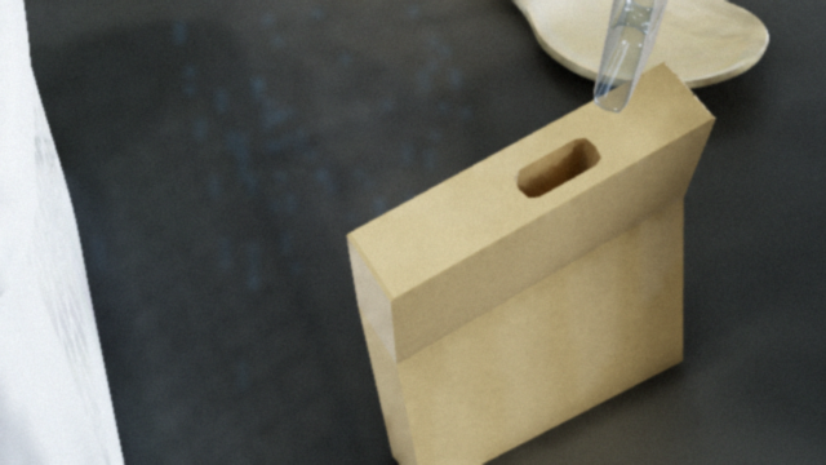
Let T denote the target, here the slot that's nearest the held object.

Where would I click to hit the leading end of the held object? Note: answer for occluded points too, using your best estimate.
(622, 75)
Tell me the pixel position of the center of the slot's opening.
(557, 167)
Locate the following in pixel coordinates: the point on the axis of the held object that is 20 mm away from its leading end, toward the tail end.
(638, 15)
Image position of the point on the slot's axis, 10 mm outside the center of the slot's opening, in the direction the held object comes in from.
(563, 138)
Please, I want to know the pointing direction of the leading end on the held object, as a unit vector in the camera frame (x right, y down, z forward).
[0.05, 0.33, 0.94]
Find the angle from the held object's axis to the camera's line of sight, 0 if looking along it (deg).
28 deg
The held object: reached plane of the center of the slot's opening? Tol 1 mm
no
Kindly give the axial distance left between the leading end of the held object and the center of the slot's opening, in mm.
20 mm
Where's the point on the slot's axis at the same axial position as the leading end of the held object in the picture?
(569, 106)
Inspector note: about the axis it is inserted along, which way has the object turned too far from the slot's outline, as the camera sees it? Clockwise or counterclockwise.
counterclockwise
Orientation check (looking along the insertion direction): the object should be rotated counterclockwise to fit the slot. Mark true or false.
False
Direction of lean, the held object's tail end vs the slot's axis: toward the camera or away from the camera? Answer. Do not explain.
toward
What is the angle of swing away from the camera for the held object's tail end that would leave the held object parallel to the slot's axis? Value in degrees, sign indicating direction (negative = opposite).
8
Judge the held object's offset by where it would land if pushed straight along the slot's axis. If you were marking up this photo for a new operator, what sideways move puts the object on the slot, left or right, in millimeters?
Left, 7 mm
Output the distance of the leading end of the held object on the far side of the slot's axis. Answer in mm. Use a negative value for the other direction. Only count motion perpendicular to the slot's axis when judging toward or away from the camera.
8
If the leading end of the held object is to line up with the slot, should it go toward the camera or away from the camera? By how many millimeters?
toward, 8 mm
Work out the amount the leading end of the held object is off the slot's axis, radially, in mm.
11 mm
